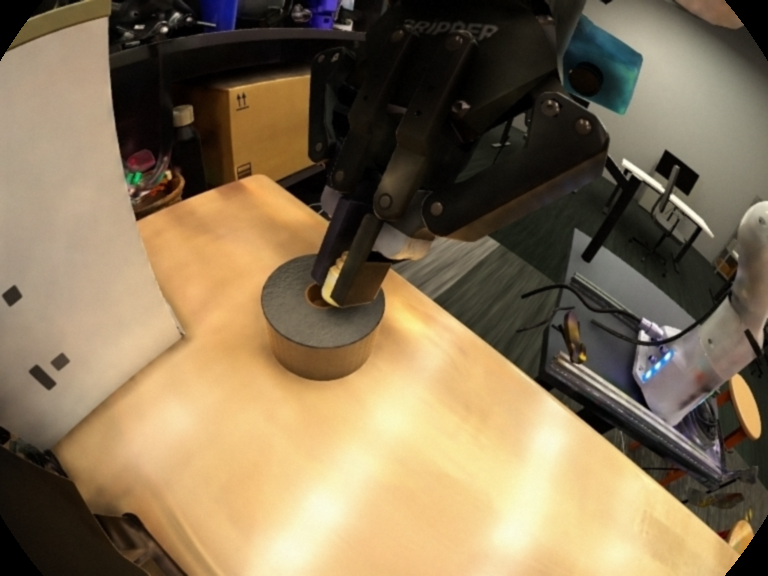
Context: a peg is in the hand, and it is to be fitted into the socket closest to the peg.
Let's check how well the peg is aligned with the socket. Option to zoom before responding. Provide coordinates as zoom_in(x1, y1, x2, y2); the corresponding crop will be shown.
zoom_in(280, 250, 380, 350)
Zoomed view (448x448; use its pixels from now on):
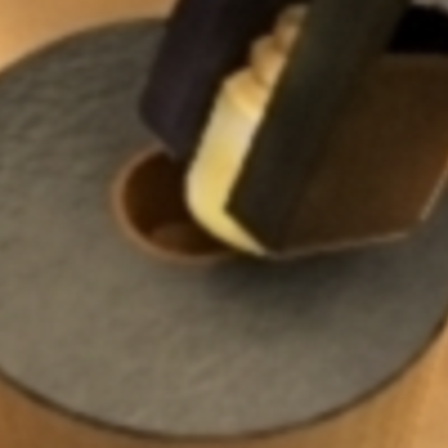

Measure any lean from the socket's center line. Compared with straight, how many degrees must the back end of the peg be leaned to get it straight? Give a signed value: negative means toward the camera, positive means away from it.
-18°

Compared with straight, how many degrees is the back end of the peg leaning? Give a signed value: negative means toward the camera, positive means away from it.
+18°

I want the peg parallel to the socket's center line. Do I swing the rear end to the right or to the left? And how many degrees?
14° left

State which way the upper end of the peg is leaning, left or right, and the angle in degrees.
Right, 14 degrees

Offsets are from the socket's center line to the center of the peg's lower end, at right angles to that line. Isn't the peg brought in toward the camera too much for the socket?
Yes

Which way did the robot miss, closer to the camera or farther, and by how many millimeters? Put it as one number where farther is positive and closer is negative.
-6.0 mm

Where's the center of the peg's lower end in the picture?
(250, 216)

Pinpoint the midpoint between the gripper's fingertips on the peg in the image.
(271, 181)

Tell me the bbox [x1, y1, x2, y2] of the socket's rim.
[122, 145, 267, 255]

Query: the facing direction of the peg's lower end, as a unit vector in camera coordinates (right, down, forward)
[-0.39, 0.82, 0.41]

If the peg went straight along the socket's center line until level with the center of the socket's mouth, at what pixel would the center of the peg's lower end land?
(247, 249)
